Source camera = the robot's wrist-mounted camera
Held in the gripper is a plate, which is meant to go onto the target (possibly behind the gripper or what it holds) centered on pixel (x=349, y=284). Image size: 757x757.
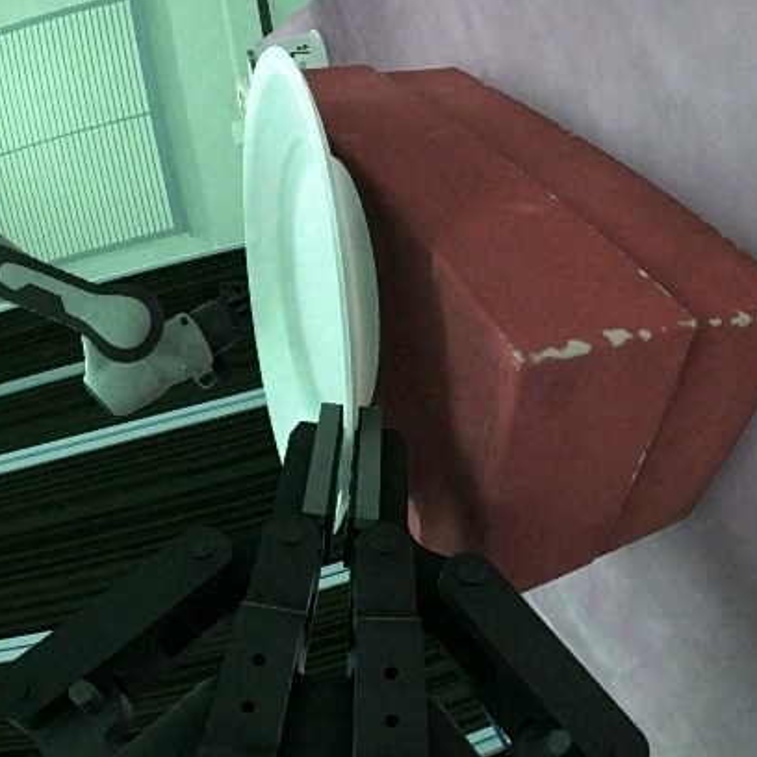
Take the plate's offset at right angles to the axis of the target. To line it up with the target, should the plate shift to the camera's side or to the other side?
the other side
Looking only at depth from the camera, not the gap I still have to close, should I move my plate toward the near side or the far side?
Toward the far side.
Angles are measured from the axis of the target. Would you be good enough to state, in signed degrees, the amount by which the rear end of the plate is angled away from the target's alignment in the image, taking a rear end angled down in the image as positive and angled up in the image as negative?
-7°
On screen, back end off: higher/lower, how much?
Higher, 7°
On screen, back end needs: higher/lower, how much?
Lower, 7°
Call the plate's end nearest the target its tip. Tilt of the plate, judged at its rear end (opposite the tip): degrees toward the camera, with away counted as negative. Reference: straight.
3°
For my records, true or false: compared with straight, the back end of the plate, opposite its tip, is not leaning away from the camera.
True
